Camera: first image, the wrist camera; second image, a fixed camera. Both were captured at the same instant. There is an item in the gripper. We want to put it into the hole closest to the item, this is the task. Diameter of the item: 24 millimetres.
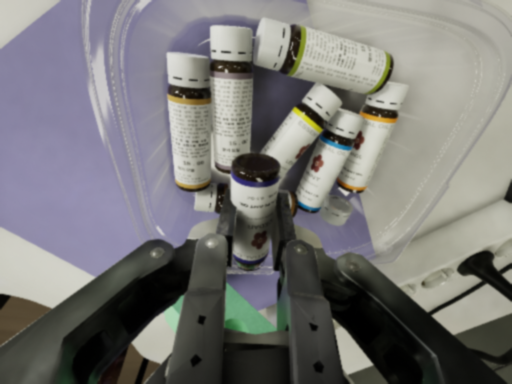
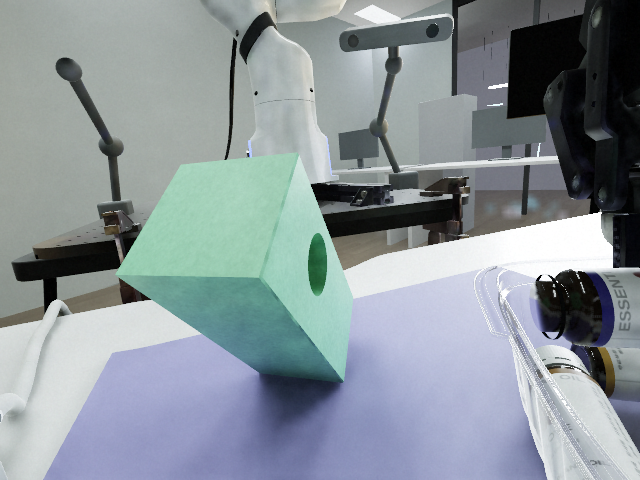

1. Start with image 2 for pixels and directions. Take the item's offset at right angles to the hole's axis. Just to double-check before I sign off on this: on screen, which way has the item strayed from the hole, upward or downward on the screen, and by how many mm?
Downward, 13.1 mm
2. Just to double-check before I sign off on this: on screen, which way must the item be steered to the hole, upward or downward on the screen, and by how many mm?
Upward, 13.1 mm
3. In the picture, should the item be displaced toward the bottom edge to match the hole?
No
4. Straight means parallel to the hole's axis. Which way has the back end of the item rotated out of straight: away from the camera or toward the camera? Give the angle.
Away from the camera, 4°
